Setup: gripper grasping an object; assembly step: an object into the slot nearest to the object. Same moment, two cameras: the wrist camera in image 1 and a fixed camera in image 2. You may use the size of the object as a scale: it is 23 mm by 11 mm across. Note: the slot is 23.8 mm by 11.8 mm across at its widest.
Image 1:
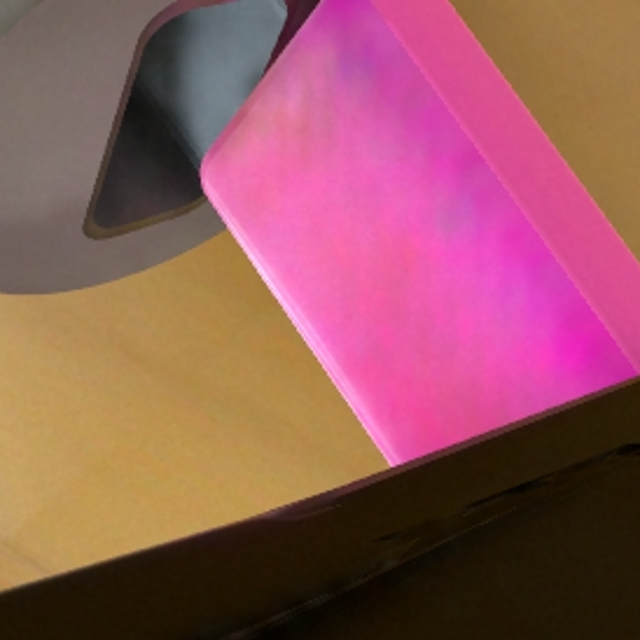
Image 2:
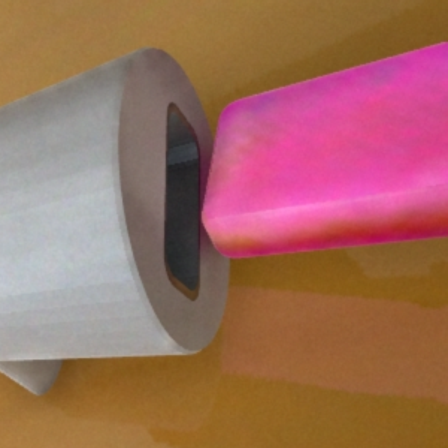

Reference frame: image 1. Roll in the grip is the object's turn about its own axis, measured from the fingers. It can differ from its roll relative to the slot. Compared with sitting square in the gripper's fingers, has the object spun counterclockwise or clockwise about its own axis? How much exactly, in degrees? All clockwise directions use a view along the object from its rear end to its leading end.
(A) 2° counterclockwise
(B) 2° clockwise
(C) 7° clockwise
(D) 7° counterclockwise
C
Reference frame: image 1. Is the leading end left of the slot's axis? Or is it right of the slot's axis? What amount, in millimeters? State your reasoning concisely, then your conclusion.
Leading end at (300, 68), slot at (185, 120)
Gap along the axis ≈ 1.9 mm
Pushed straight in, it lands at (285, 48)
Its miss has a component of 122.8 px right
Scale that way ≈ 13.37 px/mm
Offset = 122.8 / 13.37 = 9.2 mm
=> Right, 9.2 mm
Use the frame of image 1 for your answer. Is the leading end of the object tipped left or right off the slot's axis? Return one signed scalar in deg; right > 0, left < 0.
1
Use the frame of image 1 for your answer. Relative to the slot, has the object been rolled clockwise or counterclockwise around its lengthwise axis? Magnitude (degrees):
Clockwise, 15°
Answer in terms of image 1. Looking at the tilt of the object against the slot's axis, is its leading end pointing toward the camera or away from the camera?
Toward
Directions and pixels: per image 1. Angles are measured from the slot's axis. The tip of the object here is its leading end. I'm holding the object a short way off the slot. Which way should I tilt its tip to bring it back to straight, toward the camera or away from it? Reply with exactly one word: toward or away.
away
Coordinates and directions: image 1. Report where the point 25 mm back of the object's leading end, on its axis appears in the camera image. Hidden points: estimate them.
(490, 338)
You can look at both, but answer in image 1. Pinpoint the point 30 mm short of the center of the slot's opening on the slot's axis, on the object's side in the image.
(417, 441)
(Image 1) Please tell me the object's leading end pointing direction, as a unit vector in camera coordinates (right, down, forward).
[-0.57, -0.81, 0.11]
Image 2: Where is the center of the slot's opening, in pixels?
(183, 201)
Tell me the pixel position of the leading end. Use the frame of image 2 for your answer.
(216, 181)
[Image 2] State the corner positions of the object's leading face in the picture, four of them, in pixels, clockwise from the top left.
(216, 100), (235, 148), (216, 264), (193, 221)
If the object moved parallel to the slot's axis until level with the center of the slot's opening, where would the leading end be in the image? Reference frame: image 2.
(201, 185)
